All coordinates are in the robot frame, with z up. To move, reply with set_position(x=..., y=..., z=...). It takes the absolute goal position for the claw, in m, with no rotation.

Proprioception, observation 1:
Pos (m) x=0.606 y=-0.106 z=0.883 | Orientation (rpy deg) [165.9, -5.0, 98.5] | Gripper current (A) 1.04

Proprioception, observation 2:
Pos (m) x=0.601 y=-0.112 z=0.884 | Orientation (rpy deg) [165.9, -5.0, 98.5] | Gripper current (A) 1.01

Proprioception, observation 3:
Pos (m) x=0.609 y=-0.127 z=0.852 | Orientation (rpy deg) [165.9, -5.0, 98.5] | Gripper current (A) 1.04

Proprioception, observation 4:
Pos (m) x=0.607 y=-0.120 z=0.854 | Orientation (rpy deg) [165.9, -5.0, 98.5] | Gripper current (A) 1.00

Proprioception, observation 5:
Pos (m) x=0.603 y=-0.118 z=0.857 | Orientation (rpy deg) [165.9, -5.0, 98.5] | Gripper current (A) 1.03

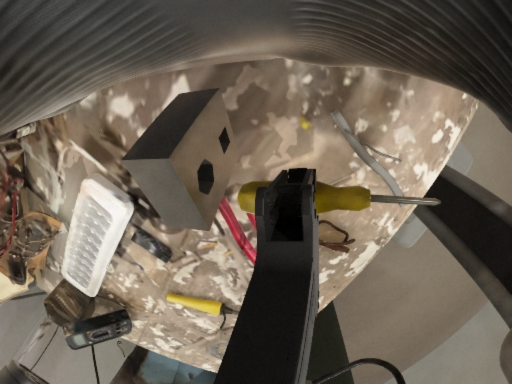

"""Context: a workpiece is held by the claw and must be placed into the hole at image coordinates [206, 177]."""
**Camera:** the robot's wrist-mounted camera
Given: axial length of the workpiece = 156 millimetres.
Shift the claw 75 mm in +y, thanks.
set_position(x=0.603, y=-0.043, z=0.857)
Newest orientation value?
[165.9, -5.0, 98.5]
